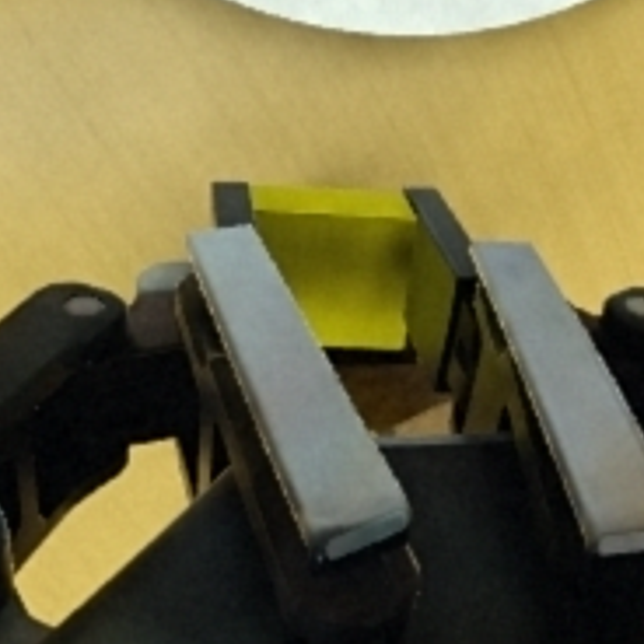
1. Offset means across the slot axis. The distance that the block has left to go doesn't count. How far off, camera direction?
4.1 mm too close to the camera.
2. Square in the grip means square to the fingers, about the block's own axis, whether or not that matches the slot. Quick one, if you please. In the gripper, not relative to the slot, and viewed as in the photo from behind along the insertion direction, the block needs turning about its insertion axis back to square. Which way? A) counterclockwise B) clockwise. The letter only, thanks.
A
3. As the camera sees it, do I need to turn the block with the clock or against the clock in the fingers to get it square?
against
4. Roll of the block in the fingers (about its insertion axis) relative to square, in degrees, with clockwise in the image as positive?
5.6°
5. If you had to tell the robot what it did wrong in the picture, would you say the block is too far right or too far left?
I'd say it's too far left.
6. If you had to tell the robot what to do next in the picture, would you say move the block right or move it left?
I'd say move it right.
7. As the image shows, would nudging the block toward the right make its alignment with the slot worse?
No
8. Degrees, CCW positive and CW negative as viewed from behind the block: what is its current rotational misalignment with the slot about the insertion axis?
-6.1°
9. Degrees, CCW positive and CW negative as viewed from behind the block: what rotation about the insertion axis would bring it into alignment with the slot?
6.1°
